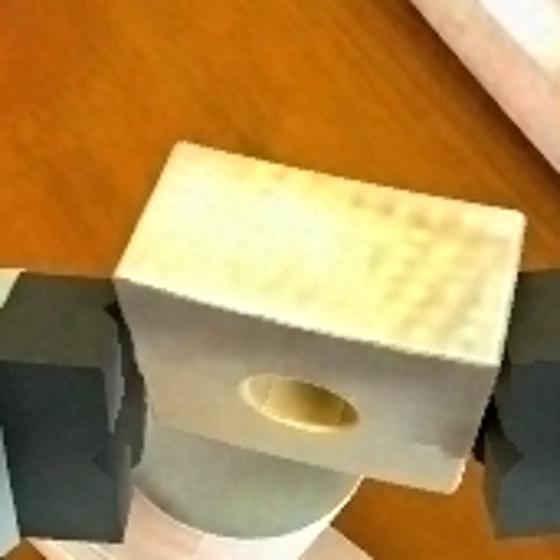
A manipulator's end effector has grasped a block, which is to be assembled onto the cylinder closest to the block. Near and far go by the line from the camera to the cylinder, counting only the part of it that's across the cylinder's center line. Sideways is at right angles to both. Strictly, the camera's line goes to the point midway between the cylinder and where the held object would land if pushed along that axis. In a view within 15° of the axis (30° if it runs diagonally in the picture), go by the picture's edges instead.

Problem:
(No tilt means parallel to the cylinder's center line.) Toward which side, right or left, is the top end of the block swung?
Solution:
left

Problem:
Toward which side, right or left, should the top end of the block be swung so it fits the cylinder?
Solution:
right

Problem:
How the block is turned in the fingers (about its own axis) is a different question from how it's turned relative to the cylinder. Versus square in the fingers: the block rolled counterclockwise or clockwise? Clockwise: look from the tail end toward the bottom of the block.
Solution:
Clockwise

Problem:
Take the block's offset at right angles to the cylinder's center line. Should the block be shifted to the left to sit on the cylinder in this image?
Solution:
Yes

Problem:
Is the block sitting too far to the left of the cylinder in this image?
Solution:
No

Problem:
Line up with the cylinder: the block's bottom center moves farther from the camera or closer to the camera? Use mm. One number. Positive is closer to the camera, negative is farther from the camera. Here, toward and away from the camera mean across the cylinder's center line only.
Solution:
0

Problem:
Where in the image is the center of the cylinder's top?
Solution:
(242,417)

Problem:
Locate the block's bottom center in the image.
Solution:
(320,399)

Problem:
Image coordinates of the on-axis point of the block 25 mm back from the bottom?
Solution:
(323,273)

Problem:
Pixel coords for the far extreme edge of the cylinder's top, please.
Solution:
(297,318)

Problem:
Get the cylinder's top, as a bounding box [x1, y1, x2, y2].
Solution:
[105, 303, 374, 542]

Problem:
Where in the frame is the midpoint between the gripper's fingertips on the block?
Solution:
(306,339)

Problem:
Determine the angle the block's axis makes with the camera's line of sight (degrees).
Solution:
24°

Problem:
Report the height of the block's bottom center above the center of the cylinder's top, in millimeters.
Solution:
12 mm

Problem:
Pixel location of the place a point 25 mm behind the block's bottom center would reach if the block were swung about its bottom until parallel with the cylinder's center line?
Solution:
(390,278)

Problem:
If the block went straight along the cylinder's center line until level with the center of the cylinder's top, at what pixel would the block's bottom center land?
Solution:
(294,443)
